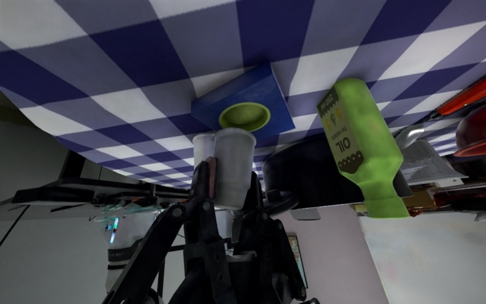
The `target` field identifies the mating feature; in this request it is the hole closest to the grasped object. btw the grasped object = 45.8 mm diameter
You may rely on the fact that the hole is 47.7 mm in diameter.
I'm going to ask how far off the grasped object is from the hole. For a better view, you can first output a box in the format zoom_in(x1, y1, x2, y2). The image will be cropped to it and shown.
zoom_in(160, 100, 330, 270)
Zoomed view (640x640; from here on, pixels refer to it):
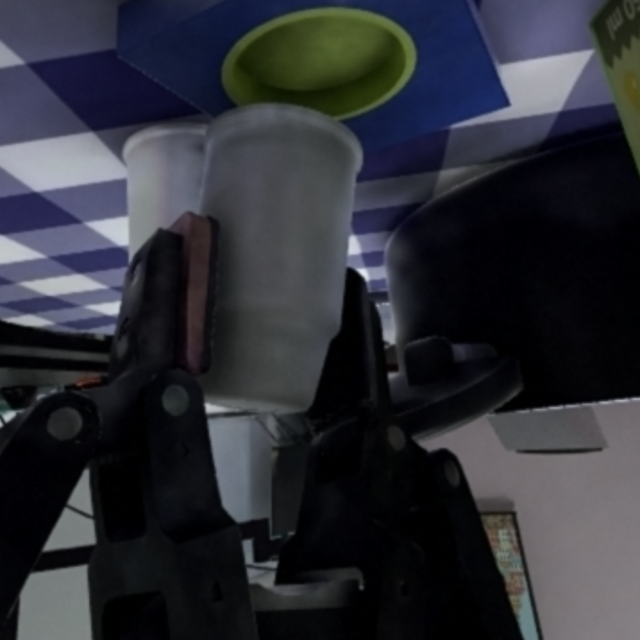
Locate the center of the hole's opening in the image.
[319, 74]
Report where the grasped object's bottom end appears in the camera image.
[283, 150]
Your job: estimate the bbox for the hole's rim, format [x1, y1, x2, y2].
[232, 16, 405, 119]
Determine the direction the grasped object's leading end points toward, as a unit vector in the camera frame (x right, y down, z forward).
[0.09, -0.88, 0.46]
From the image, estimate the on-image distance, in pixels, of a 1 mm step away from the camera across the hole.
2.1
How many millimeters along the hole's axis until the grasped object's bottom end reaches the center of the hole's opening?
14.2 mm
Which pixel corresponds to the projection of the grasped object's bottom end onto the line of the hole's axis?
[325, 120]
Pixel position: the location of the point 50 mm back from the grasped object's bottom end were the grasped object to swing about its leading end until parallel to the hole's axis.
[300, 324]
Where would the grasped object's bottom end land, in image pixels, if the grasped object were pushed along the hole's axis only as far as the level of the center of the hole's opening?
[279, 108]
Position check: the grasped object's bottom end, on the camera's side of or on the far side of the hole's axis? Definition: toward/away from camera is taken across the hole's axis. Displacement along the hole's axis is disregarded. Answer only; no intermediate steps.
far side
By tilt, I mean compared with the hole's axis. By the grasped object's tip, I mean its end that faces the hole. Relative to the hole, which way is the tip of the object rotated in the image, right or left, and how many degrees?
Right, 11 degrees
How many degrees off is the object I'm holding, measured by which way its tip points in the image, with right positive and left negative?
11°
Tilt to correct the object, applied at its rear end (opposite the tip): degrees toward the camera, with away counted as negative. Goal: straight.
-6°
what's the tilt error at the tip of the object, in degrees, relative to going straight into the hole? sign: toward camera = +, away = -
-6°
